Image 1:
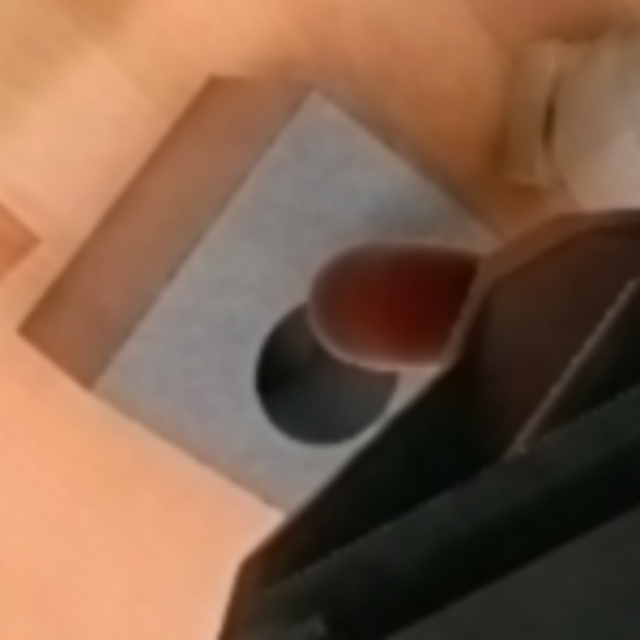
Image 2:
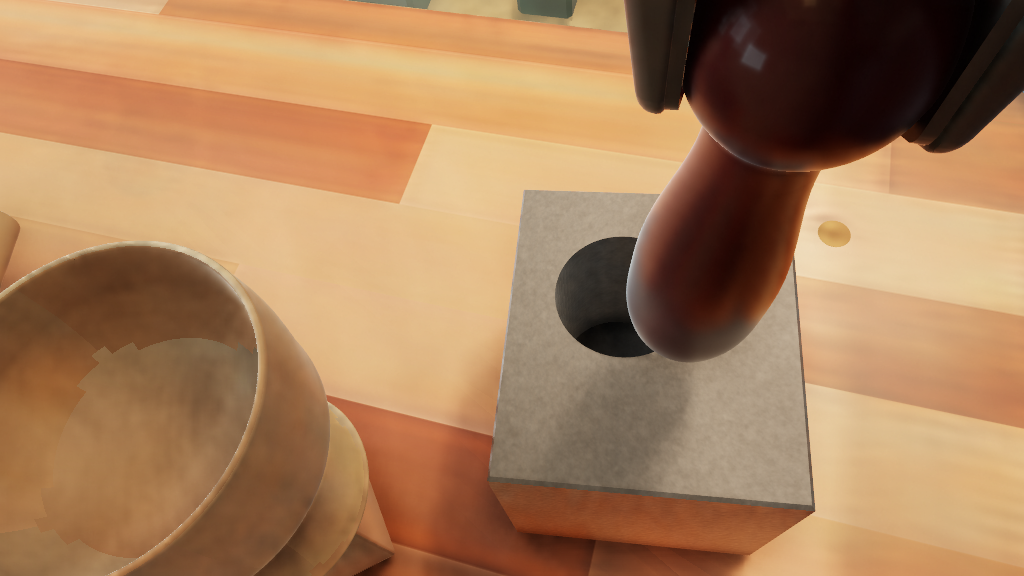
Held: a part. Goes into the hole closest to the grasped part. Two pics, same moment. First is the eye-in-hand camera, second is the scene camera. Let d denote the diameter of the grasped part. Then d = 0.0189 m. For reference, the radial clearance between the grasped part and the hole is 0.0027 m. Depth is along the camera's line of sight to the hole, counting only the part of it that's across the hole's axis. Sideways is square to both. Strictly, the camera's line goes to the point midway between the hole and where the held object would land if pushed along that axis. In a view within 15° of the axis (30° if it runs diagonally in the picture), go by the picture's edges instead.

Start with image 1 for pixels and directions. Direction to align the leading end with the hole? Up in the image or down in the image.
down
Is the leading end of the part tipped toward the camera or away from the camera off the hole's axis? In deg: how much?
toward, 0.3°
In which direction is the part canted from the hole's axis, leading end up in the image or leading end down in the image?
down
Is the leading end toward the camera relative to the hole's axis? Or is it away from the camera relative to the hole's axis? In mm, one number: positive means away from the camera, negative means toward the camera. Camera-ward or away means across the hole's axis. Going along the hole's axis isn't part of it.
-7
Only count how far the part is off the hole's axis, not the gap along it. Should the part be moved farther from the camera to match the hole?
Yes
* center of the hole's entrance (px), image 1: (329, 371)
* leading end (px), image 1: (357, 304)
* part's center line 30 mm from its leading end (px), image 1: (458, 306)
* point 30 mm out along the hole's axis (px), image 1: (407, 410)
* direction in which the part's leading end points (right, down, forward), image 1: [-0.60, 0.01, 0.80]
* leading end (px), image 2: (685, 309)
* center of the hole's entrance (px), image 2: (622, 294)
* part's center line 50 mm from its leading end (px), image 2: (764, 137)
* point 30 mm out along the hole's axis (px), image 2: (630, 198)
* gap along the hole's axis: 15 mm
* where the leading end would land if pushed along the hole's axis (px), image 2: (675, 347)
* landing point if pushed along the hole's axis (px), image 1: (321, 289)
